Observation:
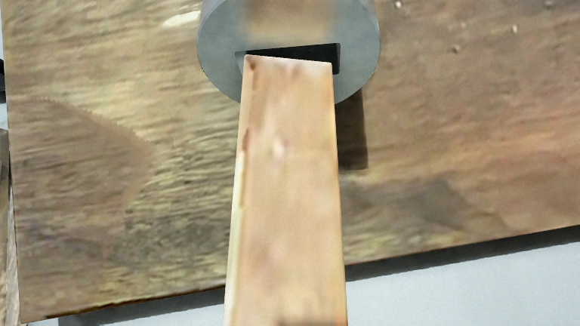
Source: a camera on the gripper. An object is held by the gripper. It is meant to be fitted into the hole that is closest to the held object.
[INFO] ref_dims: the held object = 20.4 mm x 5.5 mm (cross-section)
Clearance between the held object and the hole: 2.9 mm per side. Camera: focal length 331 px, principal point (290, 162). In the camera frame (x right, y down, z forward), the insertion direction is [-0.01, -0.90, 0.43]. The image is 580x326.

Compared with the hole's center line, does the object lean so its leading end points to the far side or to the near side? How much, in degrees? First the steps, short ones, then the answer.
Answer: If it were straight, the object would be seen about 48° from end-on
It's seen about 49° from end-on
Its back end leans 49 - 48 = 1° to the far side, so its leading end points to the near side
Final answer: near side, 1°
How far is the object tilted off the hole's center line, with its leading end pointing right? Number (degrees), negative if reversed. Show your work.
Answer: Leading end at (287, 65)
30 mm back along its center line: (286, 183)
If it were straight, that would be at (288, 182)
The difference has a component of 1.6 px left
At about 5.03 px/mm, that's 1.6 / 5.03 = 0.3 mm
Its back end leans asin(0.3 / 30) = 1° that way, so its leading end points right
Final answer: 1
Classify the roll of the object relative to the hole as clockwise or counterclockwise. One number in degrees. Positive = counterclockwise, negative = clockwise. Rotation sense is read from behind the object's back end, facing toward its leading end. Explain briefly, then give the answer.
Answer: Across its leading end, its midline runs from (244, 61) to (329, 69)
Matched to the hole, that would run from (245, 68) to (330, 62)
So it's rolled about 14° clockwise
Final answer: -14
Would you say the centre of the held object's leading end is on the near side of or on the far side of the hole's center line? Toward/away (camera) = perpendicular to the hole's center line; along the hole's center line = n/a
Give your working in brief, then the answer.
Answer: Leading end at (287, 65), hole at (288, 63)
Gap along the axis ≈ 5.2 mm
Pushed straight in, it lands at (287, 49)
Its miss has a component of 14.1 px to the near side
Scale that way ≈ 2.88 px/mm
Offset = 14.1 / 2.88 = 4.9 mm
Final answer: near side
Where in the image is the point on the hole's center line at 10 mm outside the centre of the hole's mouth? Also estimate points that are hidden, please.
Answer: (289, 94)
